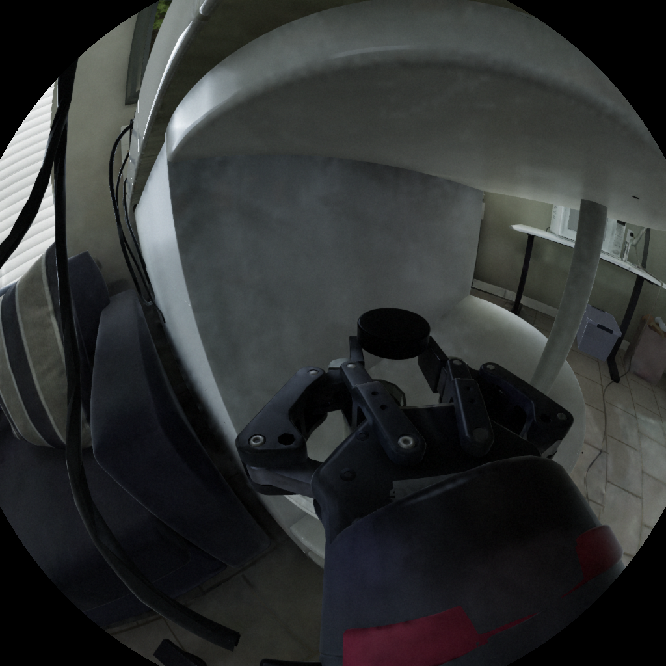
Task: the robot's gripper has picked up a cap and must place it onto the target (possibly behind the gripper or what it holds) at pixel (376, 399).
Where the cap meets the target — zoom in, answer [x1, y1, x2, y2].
[300, 260, 490, 450]
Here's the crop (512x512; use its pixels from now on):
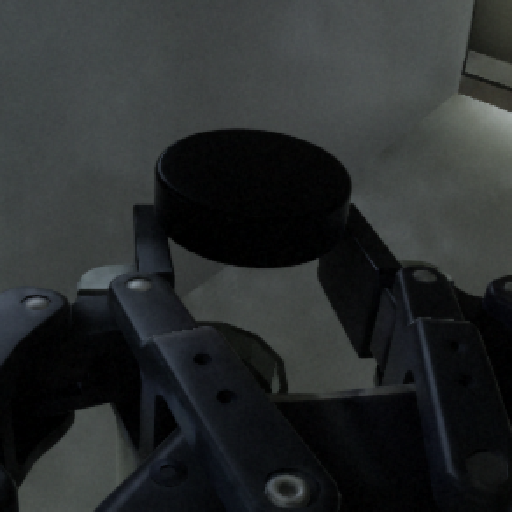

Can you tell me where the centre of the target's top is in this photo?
[206, 374]

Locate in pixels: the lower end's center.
[250, 213]

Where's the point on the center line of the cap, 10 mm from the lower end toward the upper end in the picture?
[254, 175]

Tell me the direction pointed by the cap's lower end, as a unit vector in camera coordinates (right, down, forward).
[0.02, 0.87, 0.49]

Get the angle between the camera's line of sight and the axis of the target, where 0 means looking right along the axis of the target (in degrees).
45 degrees

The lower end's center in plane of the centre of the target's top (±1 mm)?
No

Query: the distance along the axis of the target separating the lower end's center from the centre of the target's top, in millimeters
31.9 mm

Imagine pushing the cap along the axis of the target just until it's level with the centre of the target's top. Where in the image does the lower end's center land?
[237, 317]

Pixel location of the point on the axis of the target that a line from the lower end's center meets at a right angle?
[217, 265]

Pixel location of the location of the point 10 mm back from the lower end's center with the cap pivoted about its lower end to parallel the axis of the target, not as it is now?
[253, 175]

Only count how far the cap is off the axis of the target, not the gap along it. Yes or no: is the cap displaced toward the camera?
No

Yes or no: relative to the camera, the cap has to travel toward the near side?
Yes

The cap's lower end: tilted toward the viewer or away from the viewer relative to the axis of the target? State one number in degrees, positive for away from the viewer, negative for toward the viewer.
-1

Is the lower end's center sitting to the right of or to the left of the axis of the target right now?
Right
